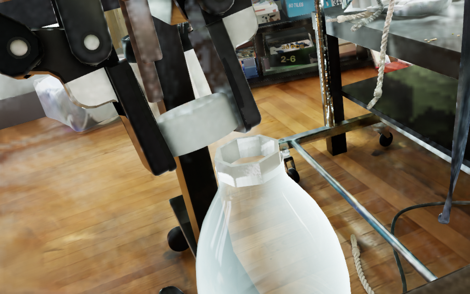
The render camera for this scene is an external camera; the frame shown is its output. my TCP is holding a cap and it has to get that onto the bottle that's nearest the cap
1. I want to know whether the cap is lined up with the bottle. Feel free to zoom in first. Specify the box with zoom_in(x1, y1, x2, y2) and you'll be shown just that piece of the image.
zoom_in(50, 0, 310, 260)
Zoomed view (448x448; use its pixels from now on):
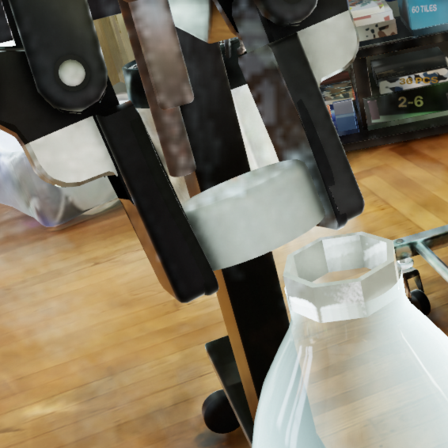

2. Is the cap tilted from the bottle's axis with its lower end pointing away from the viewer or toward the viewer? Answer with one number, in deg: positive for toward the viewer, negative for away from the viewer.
12

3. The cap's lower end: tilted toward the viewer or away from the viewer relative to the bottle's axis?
toward

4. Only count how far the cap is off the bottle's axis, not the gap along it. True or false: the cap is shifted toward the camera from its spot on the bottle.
True

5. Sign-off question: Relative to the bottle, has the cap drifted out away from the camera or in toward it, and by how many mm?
In toward the camera, 2.0 mm

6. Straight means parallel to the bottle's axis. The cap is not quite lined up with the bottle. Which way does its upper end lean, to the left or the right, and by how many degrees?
To the left, 9°
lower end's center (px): [257, 240]
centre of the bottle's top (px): [338, 257]
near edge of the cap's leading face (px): [255, 258]
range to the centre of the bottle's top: 16.3 cm
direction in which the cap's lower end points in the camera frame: [0.37, 0.90, 0.24]
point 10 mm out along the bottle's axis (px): [329, 214]
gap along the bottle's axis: 8.8 mm
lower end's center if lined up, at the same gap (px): [330, 219]
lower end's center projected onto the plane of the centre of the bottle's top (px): [267, 278]
